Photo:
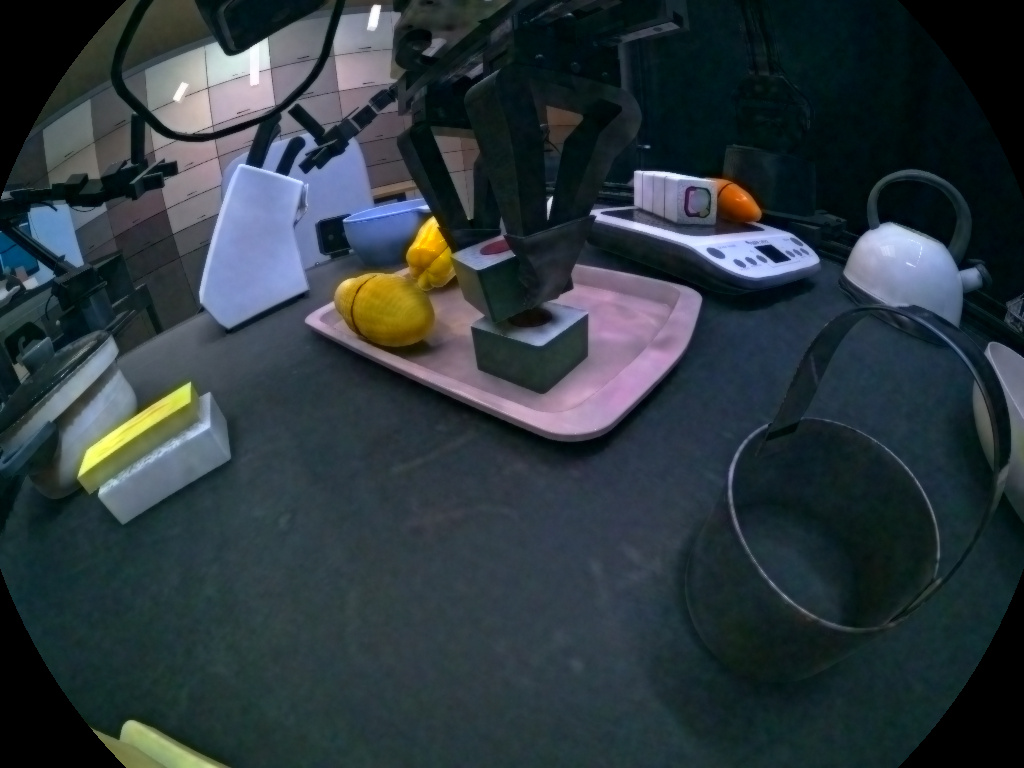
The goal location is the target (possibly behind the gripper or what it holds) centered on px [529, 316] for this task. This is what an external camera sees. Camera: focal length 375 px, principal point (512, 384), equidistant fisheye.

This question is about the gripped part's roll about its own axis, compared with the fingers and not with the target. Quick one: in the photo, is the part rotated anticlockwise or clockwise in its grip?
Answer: It's rotated clockwise in its grip.

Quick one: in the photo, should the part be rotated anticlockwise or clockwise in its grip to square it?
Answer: It should be rotated anticlockwise in its grip.

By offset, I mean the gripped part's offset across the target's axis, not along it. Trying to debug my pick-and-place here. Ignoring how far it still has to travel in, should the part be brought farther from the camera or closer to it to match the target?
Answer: Closer

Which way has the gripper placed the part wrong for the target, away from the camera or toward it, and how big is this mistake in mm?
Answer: Away from the camera, 6 mm.

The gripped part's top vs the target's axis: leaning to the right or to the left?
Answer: left

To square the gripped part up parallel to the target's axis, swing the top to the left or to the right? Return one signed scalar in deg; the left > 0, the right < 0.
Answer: -9.4

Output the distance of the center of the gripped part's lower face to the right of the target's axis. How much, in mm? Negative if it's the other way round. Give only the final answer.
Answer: -5

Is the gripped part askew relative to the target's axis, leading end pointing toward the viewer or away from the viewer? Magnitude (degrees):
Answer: away, 1.2°

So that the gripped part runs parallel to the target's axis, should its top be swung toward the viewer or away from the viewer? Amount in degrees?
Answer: away, 1.2°

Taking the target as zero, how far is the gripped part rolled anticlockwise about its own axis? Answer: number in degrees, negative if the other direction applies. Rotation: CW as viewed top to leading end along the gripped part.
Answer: -25.0

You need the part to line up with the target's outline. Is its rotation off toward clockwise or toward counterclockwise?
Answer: It's off toward clockwise.

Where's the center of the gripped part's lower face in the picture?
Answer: (516, 294)

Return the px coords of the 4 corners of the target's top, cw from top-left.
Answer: (467, 323), (521, 294), (591, 309), (540, 345)

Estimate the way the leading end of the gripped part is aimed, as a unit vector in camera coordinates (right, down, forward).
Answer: [0.25, 0.78, 0.57]

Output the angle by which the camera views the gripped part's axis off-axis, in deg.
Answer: 68.3°

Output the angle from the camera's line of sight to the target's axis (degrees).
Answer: 65.6°

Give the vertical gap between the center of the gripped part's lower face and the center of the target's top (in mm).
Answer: 8 mm

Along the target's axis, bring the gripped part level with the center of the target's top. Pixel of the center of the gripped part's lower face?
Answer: (517, 310)
